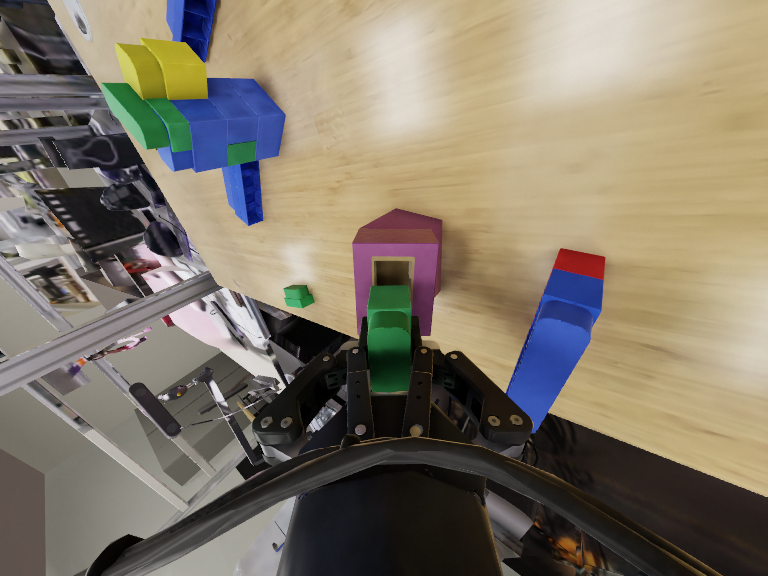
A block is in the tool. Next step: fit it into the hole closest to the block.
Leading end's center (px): (390, 317)
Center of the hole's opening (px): (392, 294)
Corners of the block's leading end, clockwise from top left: (370, 285), (408, 285), (407, 346), (374, 346)
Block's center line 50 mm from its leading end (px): (389, 356)
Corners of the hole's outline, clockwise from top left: (373, 260), (412, 260), (409, 324), (375, 324)
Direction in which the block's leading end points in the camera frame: [0.03, -0.44, 0.90]
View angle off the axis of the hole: 27.7°
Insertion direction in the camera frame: [0.02, -0.44, 0.90]
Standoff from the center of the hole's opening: 1.2 cm
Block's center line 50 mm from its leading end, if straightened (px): (390, 356)
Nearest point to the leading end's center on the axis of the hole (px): (392, 301)
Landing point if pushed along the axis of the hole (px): (390, 310)
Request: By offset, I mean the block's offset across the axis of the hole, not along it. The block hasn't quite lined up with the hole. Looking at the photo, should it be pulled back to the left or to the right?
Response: It should be pulled back to the right.
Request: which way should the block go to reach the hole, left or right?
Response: right
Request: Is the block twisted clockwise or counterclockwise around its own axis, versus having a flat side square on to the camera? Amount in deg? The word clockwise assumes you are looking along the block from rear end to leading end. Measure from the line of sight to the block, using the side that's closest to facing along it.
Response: Counterclockwise, 1.7°
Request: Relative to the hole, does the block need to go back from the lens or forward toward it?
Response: Forward toward the lens, 17 mm.
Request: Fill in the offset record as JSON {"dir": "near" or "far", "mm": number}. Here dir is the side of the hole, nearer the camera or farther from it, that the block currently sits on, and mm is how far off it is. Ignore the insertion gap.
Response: {"dir": "far", "mm": 17}
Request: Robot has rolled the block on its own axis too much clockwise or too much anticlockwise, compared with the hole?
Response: anticlockwise
